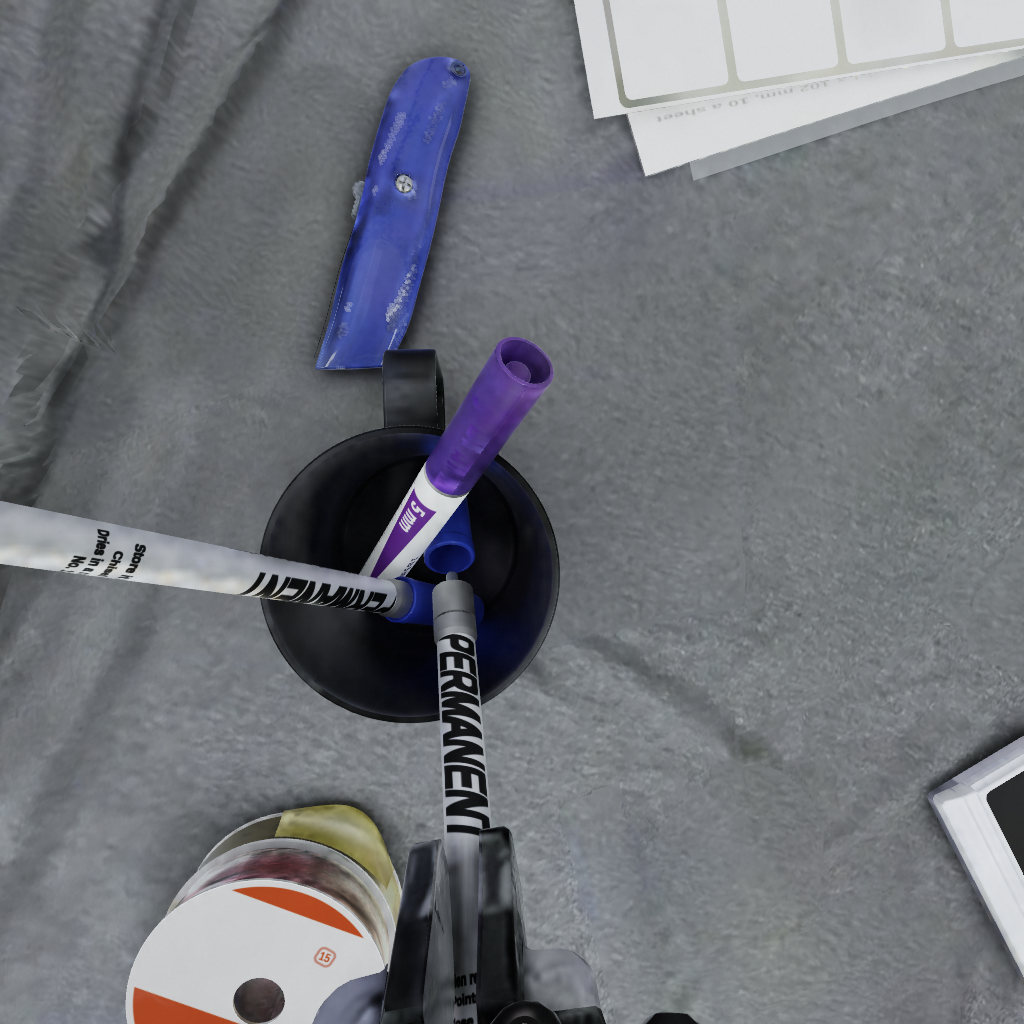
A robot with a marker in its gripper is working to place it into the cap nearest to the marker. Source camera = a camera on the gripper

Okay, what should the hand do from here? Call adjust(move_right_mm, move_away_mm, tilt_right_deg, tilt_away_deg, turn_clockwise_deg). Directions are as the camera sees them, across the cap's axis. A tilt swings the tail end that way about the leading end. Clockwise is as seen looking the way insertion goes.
adjust(-0.2, -0.1, 1, -1, 0)

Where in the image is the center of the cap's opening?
(449, 558)

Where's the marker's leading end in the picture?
(451, 572)

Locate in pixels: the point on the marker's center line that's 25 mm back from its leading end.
(455, 638)

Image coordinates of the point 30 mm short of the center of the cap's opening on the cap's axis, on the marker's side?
(455, 635)

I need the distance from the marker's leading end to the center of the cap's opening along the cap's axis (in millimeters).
5.9

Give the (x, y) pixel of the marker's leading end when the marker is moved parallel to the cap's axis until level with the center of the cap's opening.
(450, 558)
